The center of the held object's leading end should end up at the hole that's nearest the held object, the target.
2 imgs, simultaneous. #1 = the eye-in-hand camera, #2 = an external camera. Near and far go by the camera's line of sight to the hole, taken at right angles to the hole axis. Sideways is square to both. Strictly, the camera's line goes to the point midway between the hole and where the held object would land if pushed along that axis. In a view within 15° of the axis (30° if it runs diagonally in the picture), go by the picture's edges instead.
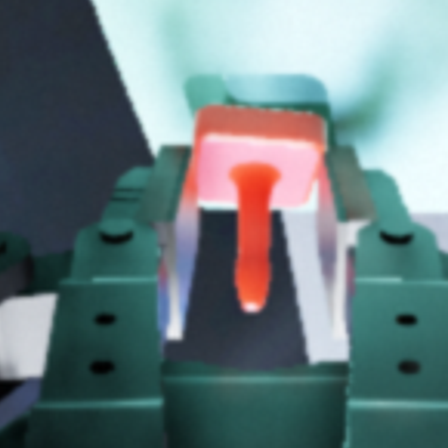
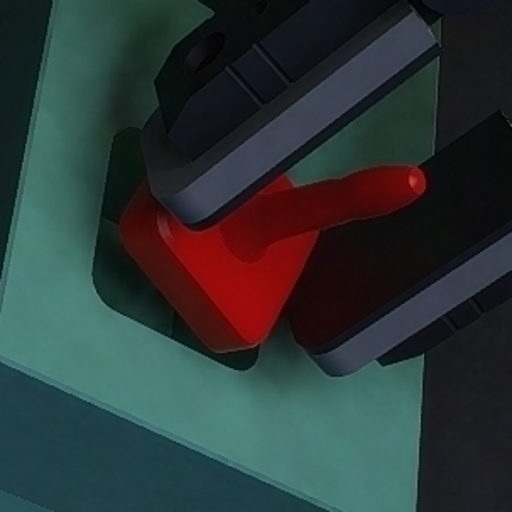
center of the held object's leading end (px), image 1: (255, 142)
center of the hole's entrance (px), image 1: (262, 126)
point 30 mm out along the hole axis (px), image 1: (233, 246)
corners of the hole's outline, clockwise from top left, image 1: (177, 75), (324, 73), (342, 174), (211, 171)
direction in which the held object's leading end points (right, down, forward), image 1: [0.00, -0.75, 0.66]
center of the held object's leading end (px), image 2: (202, 234)
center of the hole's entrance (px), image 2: (186, 248)
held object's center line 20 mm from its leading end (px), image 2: (314, 206)
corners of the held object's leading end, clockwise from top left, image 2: (187, 104), (288, 236), (216, 365), (106, 232)
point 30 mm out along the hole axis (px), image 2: (338, 161)
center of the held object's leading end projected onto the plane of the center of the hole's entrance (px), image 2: (182, 246)
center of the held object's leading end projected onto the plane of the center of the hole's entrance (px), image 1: (259, 126)
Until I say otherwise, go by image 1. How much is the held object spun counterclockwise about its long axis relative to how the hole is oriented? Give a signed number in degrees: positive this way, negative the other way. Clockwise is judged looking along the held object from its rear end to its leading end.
-18.7
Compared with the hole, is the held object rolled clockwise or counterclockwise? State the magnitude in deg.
18.7° clockwise
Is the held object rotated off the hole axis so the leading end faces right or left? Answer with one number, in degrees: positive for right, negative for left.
-10.6
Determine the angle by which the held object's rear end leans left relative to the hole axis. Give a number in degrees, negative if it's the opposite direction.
-10.6
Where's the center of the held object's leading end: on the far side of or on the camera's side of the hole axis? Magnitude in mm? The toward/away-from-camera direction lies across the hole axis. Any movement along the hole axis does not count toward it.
0 mm
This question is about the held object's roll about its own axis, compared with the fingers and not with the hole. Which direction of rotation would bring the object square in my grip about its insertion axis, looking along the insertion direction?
Counterclockwise
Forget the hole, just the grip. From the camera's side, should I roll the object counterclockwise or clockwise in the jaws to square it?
counterclockwise
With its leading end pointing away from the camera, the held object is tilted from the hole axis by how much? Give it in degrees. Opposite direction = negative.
-5.3
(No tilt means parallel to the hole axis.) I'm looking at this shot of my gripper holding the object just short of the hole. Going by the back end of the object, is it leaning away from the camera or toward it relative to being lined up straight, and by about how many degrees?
Away from the camera, 5.3°
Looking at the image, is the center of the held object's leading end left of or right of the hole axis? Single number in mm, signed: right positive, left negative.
-1
